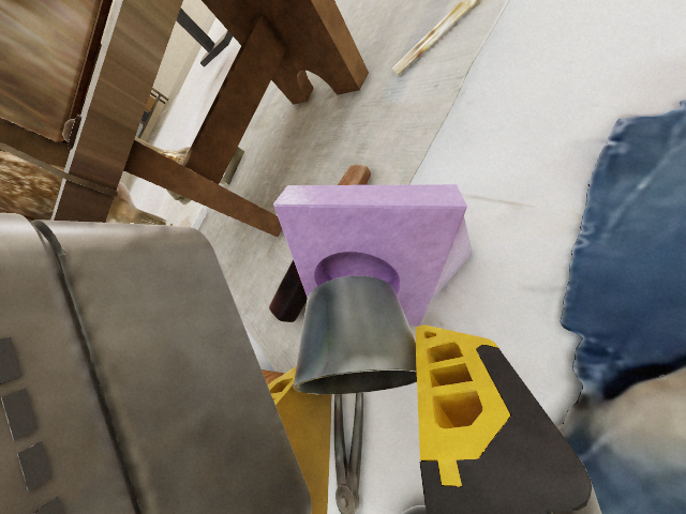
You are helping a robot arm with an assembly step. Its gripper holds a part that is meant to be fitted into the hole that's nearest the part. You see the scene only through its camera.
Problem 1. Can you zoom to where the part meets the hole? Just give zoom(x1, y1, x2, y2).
zoom(280, 190, 500, 410)
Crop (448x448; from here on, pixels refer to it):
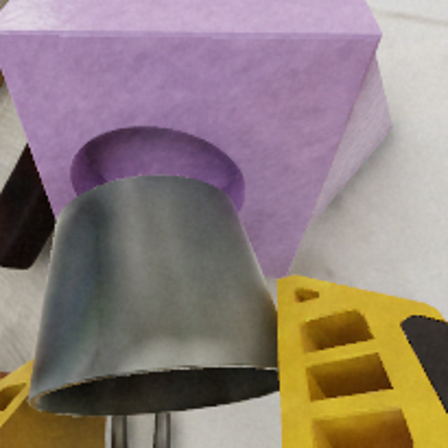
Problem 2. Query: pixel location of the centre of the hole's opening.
(155, 189)
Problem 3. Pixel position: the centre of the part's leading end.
(145, 221)
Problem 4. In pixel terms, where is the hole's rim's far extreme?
(147, 235)
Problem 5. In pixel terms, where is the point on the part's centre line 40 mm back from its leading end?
(162, 377)
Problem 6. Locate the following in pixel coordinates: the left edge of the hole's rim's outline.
(70, 175)
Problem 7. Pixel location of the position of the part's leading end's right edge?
(231, 217)
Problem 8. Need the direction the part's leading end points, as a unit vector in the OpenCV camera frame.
[-0.07, -0.76, 0.64]
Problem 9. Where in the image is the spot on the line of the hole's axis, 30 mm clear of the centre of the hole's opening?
(142, 273)
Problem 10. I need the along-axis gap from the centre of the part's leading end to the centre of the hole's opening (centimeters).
1.75 cm
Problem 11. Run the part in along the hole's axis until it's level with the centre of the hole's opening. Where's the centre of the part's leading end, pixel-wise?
(153, 175)
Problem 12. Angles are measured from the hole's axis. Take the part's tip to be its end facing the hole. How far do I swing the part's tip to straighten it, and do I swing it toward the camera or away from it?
4°, away from the camera
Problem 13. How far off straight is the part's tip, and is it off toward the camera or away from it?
4°, toward the camera
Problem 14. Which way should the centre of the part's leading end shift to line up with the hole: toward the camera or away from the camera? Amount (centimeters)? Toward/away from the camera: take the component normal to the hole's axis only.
away, 0.73 cm
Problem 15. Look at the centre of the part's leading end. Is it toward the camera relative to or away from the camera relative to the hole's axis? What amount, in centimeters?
toward, 0.73 cm
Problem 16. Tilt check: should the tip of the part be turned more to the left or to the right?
right
